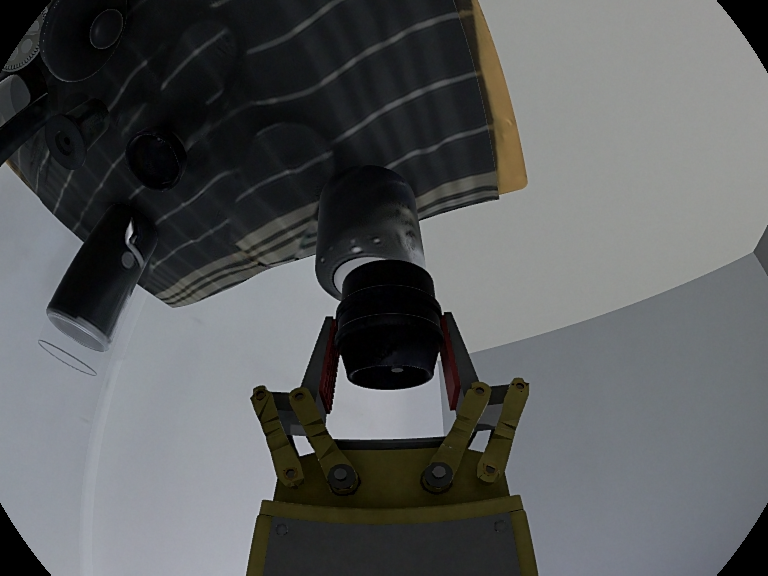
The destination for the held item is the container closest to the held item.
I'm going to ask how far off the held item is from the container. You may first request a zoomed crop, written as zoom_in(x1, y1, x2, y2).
zoom_in(260, 190, 500, 430)
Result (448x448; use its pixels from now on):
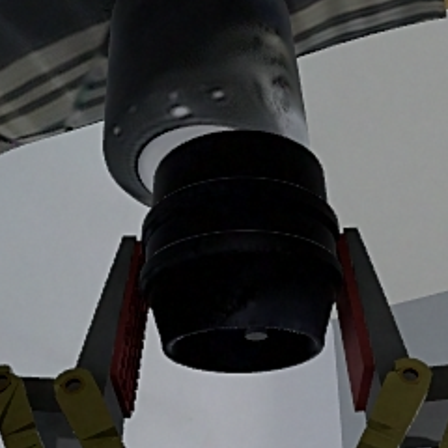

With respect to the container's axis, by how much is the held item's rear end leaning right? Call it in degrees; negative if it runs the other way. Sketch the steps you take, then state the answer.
Leading end at [239, 183]
50 mm back along its center line: [242, 318]
If it were straight, that would be at [240, 317]
The difference has a component of 1.7 px right
At about 3.3 px/mm, that's 1.7 / 3.3 = 0.5 mm
Its rear end leans asin(0.5 / 50) = 1° that way, so its leading end points left
So: +1

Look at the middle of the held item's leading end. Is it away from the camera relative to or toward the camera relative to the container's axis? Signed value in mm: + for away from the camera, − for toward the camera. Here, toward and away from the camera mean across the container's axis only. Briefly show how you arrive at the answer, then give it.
Leading end at [239, 183], container at [206, 172]
Gap along the axis ≈ 9.4 mm
Pushed straight on, it lands at [238, 162]
Its miss has a component of 9.9 px toward the camera
Scale that way ≈ 1.69 px/mm
Offset = 9.9 / 1.69 = 5.9 mm
So: -5.9
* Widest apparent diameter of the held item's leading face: 170 px
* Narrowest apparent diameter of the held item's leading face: 98 px
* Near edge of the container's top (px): [204, 109]
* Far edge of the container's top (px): [208, 220]
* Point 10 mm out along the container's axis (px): [205, 194]
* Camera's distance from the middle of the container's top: 20.8 cm
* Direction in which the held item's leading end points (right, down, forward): [-0.01, -0.82, 0.57]
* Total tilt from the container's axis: 1°
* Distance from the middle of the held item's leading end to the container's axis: 13.1 mm
